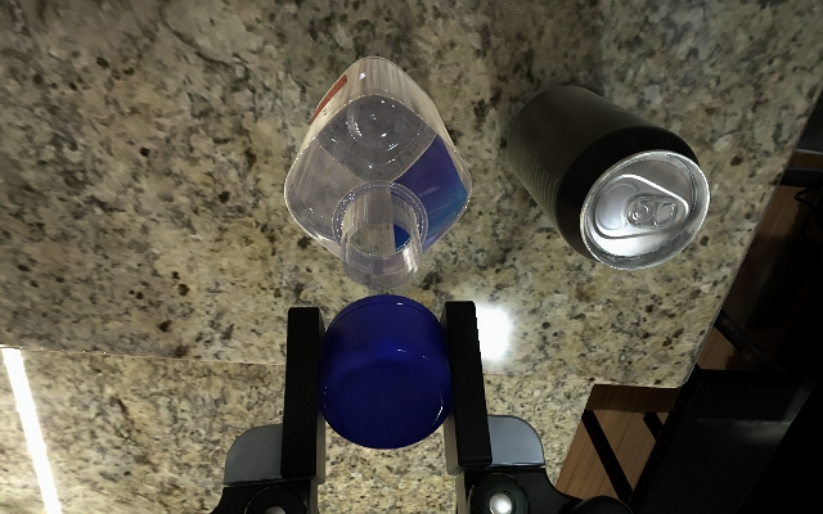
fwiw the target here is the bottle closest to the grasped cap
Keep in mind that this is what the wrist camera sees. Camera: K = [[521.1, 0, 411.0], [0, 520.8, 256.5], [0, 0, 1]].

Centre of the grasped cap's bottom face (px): (385, 346)
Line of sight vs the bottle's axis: 27.7°

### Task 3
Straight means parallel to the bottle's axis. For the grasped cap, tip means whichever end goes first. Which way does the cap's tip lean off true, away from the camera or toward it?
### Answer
Away
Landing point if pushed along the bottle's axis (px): (382, 281)

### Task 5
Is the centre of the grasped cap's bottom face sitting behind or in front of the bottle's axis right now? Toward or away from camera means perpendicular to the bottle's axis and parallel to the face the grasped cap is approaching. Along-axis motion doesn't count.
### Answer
Behind
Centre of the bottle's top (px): (381, 254)
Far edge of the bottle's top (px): (382, 290)
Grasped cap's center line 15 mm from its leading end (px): (386, 384)
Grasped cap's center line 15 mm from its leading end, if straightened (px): (386, 386)
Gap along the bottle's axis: 33 mm
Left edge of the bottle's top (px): (339, 256)
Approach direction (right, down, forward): [-0.07, -0.47, 0.88]
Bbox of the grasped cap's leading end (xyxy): [324, 293, 445, 393]
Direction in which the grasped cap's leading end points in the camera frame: [-0.07, -0.43, 0.90]
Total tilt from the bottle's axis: 2.3°
